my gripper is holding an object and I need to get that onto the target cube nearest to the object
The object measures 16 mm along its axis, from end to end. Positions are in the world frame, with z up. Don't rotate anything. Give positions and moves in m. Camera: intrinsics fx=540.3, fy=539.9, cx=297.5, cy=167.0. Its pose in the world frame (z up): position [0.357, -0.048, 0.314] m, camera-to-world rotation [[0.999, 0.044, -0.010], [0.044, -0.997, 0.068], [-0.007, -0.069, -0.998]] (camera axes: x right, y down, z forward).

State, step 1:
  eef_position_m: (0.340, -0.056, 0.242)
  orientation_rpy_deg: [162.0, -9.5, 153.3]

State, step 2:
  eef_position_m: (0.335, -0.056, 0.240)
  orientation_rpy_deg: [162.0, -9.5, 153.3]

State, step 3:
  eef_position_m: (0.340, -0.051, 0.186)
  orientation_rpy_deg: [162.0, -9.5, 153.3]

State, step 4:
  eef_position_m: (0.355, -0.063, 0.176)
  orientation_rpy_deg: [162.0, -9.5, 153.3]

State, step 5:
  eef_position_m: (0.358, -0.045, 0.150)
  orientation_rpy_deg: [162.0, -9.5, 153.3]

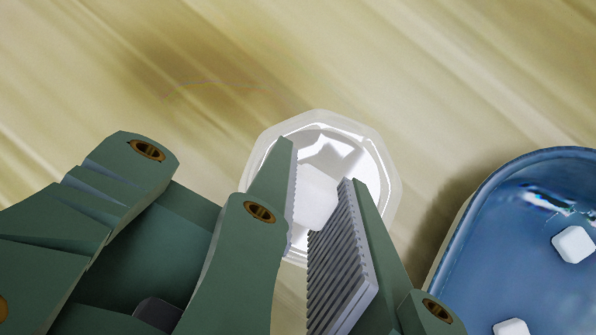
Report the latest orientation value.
[162.0, -9.5, 153.3]

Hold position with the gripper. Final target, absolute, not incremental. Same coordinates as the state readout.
(0.358, -0.045, 0.150)

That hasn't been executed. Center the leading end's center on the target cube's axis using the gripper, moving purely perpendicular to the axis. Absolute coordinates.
(0.360, -0.045, 0.150)
